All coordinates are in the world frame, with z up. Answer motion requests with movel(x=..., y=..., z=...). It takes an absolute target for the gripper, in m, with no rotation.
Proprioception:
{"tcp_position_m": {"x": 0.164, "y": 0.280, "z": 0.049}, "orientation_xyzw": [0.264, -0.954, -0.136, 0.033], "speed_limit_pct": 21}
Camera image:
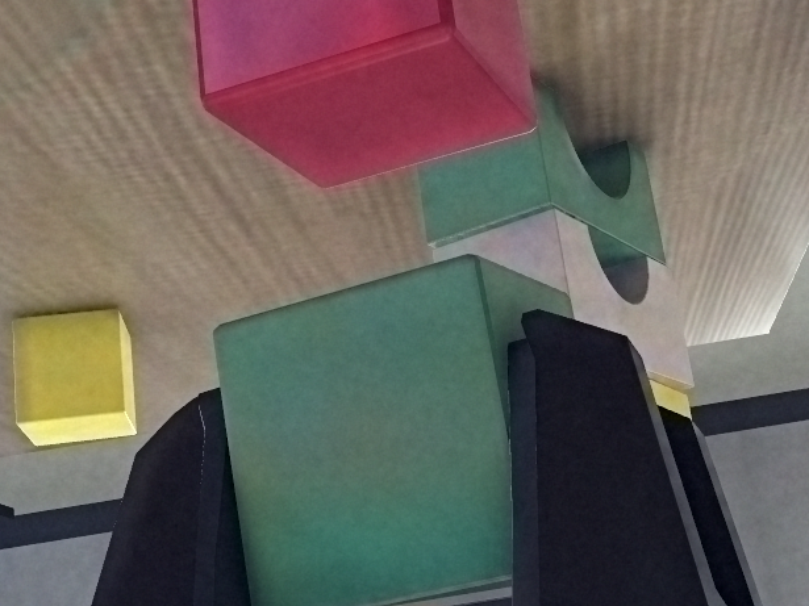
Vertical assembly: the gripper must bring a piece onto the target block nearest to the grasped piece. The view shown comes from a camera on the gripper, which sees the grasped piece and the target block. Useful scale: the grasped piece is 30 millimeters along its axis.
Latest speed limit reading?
21%

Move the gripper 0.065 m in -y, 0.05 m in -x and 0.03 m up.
movel(x=0.114, y=0.215, z=0.079)
